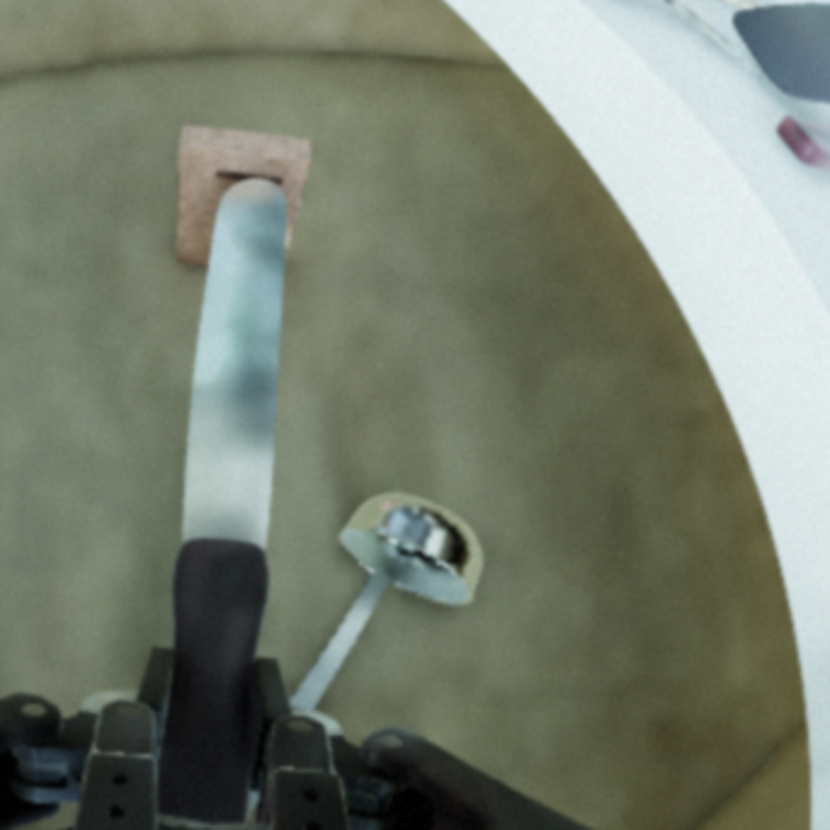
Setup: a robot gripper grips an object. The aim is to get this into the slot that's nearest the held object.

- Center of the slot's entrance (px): [249, 178]
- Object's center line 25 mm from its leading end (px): [251, 220]
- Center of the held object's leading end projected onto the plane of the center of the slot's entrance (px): [255, 174]
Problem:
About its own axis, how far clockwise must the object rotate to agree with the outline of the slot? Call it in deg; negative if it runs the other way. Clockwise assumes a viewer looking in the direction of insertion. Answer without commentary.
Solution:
14
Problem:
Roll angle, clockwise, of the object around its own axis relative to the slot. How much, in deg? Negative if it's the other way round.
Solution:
-14
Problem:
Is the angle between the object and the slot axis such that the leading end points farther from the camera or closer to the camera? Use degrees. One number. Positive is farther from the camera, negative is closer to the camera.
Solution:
0
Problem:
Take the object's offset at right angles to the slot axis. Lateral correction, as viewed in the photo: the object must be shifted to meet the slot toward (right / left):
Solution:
Left
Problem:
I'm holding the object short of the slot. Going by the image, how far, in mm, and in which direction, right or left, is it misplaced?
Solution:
2.4 mm, right
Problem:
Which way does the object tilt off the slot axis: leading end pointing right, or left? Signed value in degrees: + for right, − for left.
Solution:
1
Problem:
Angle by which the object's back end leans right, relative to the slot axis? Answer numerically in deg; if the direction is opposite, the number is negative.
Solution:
-1
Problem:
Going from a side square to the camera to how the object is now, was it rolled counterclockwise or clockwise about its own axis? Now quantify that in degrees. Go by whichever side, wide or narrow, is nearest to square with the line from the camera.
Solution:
11 degrees counterclockwise
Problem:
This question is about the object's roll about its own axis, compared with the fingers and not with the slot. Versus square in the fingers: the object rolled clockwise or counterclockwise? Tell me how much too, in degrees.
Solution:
12 degrees counterclockwise
